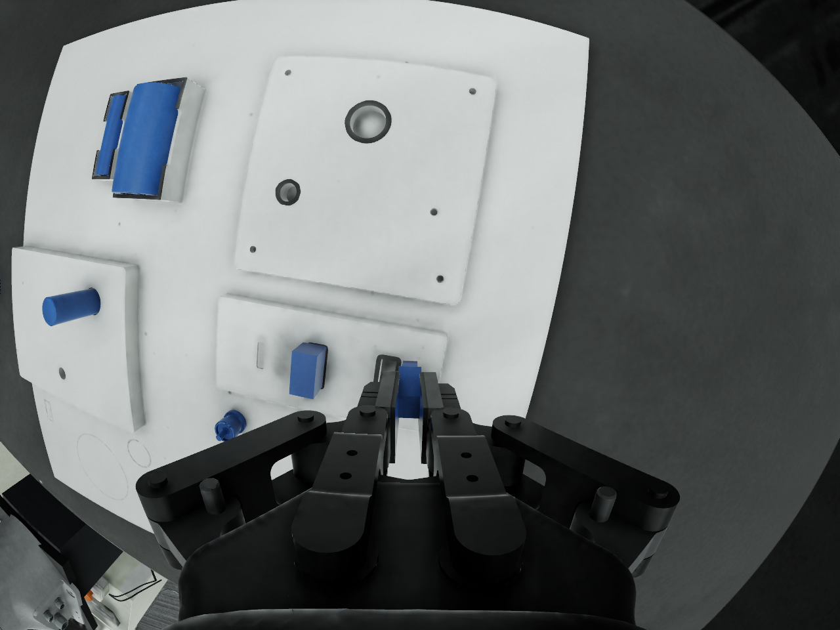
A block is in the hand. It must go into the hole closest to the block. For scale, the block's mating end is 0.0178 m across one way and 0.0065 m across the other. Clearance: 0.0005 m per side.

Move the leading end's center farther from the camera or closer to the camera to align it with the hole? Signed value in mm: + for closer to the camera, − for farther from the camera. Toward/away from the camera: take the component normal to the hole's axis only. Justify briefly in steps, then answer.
Leading end at [409, 379], hole at [386, 379]
Gap along the axis ≈ 9.7 mm
Pushed straight in, it lands at [410, 372]
Its miss has a component of 11.7 px closer to the camera
Scale that way ≈ 1.97 px/mm
Offset = 11.7 / 1.97 = 5.9 mm
Final answer: -5.9
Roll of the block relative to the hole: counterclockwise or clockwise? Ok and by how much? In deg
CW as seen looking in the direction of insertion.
7 degrees counterclockwise
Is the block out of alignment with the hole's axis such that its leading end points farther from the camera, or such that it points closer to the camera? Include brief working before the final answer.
If it were straight, the block would be seen about 20° from end-on
It's seen about 25° from end-on
Its tail end leans 25 - 20 = 5° farther from the camera, so its leading end points closer to the camera
Final answer: Closer
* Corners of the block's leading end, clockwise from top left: [402, 360], [417, 361], [415, 397], [401, 396]
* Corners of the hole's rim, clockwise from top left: [381, 358], [396, 361], [390, 398], [375, 396]
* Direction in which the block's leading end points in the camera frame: [-0.02, -0.26, 0.97]
